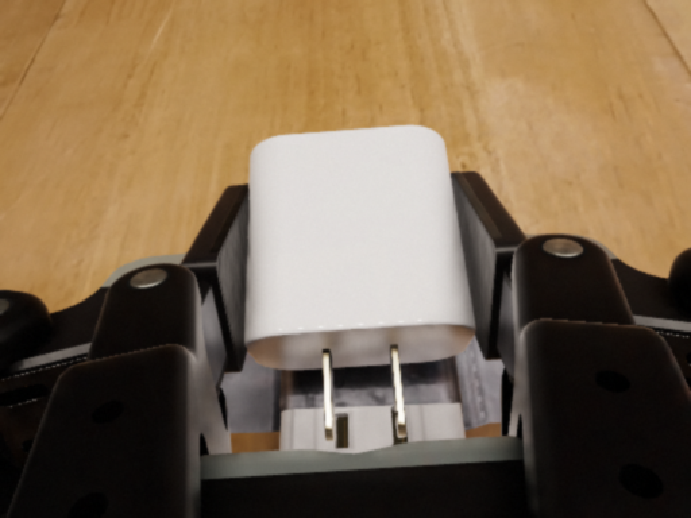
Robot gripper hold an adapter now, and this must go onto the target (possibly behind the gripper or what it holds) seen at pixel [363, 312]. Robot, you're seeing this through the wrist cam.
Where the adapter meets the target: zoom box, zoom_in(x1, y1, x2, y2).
zoom_in(140, 100, 540, 500)
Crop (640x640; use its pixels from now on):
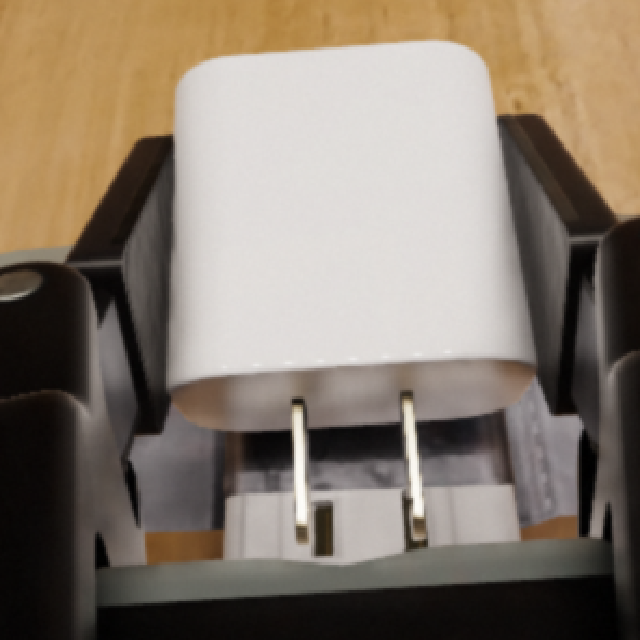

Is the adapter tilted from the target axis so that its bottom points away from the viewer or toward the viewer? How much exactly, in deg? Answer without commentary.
10.0 deg away

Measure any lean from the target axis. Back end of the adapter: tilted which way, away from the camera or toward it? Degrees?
Toward the camera, 10.0°

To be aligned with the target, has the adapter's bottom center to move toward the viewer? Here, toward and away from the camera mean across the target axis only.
Yes

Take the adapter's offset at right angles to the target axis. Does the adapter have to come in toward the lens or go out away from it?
in

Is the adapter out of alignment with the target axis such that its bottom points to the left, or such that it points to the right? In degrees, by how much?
2.9 deg left

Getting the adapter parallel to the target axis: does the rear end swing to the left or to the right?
Left
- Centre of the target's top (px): (357, 340)
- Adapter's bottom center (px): (345, 284)
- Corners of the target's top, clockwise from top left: (241, 228), (467, 207), (505, 484), (224, 499)
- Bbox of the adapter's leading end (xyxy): [229, 153, 482, 434]
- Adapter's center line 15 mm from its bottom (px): (341, 239)
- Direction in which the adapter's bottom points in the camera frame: [0.05, 0.42, 0.91]
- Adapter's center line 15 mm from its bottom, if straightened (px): (332, 223)
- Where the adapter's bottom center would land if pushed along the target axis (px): (354, 323)
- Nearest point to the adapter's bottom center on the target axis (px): (348, 301)
